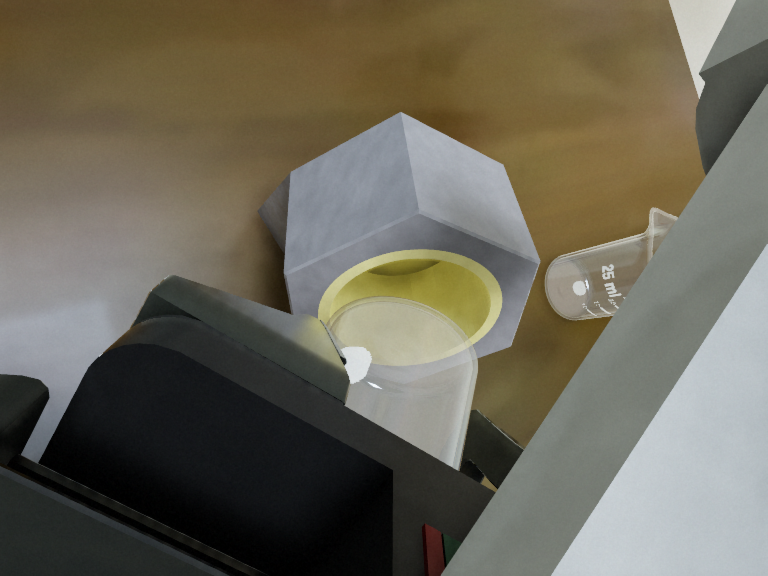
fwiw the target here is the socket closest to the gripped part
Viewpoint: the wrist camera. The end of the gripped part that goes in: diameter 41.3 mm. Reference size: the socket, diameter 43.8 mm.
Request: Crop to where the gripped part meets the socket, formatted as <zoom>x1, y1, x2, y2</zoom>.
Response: <zoom>230, 170, 570, 510</zoom>
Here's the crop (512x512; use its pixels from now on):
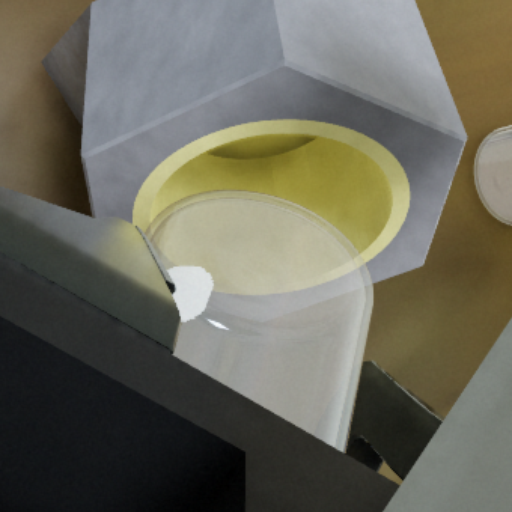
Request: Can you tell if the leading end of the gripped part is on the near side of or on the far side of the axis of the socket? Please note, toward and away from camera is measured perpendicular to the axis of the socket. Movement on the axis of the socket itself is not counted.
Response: Far side
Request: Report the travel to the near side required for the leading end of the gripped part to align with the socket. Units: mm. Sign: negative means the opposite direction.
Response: 2.6
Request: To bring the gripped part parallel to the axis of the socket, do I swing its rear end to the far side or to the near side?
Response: Far side
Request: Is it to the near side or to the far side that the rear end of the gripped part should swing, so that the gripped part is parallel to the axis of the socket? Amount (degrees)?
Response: Far side, 6°
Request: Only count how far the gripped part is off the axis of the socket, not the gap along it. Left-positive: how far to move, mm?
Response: -3.1 mm
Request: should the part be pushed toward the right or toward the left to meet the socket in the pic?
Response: toward the right
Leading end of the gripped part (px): (260, 262)
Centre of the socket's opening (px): (271, 218)
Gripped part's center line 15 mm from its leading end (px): (237, 332)
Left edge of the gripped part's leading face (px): (158, 248)
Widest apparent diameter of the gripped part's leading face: 220 px
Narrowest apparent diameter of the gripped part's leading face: 136 px
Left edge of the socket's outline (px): (151, 234)
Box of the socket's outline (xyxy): [150, 133, 392, 286]
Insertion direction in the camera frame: [-0.08, -0.75, 0.66]
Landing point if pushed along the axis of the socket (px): (256, 229)
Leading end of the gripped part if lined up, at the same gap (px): (276, 252)
